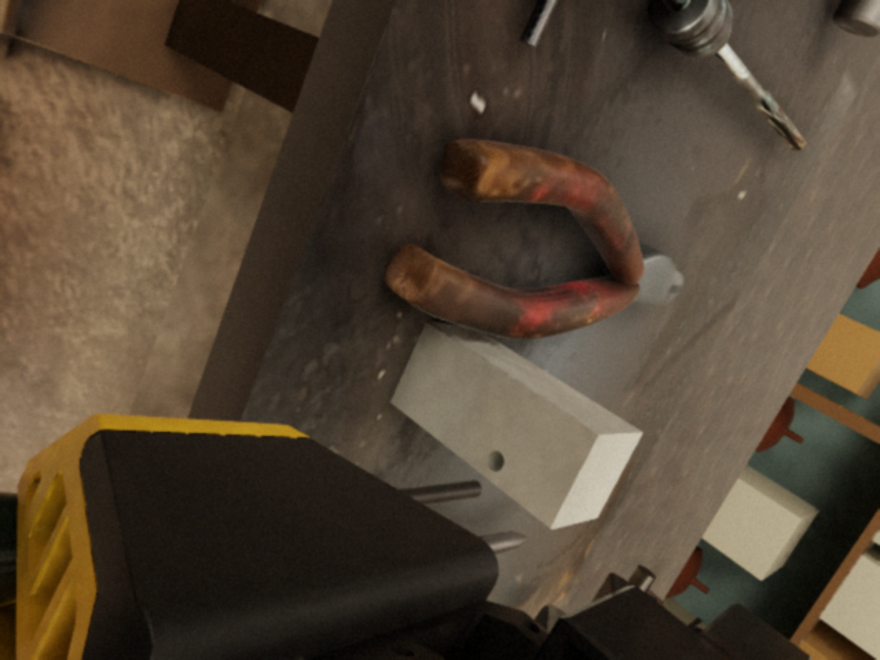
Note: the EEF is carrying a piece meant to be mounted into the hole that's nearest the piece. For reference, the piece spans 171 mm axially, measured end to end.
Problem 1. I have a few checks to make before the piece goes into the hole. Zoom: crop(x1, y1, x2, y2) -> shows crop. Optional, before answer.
crop(410, 430, 550, 570)
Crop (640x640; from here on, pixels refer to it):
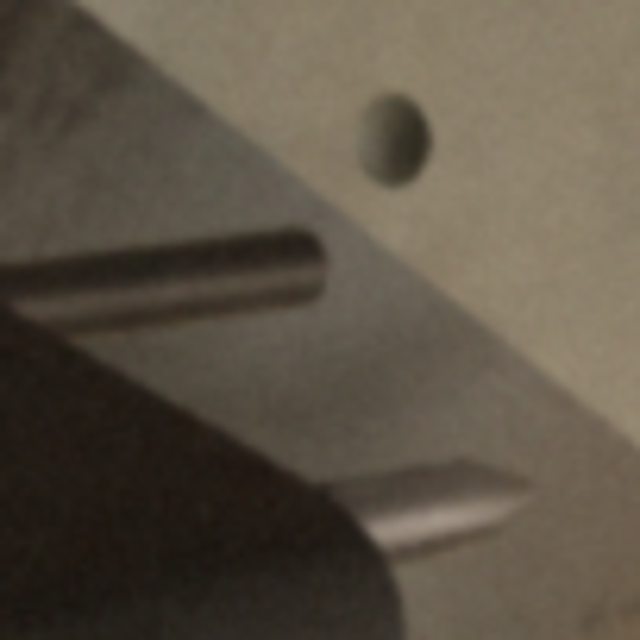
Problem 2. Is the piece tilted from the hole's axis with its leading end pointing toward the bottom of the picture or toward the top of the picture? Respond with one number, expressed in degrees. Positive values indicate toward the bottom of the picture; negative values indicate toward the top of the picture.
+1
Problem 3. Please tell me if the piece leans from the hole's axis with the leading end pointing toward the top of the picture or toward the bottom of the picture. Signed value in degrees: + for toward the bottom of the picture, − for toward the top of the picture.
+1
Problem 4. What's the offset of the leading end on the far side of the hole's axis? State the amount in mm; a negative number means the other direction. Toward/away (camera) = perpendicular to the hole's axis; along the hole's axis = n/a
-2
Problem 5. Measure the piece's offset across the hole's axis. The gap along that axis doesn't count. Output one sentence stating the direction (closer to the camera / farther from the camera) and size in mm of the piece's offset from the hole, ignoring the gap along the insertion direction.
The piece is 2 mm closer to the camera.
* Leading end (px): (302, 266)
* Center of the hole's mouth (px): (391, 140)
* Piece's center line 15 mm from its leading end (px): (153, 280)
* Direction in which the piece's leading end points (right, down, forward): [0.62, 0.12, 0.78]
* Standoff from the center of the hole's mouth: 15 mm
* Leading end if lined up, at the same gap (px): (264, 152)
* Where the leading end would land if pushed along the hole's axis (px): (429, 248)
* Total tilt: 1°
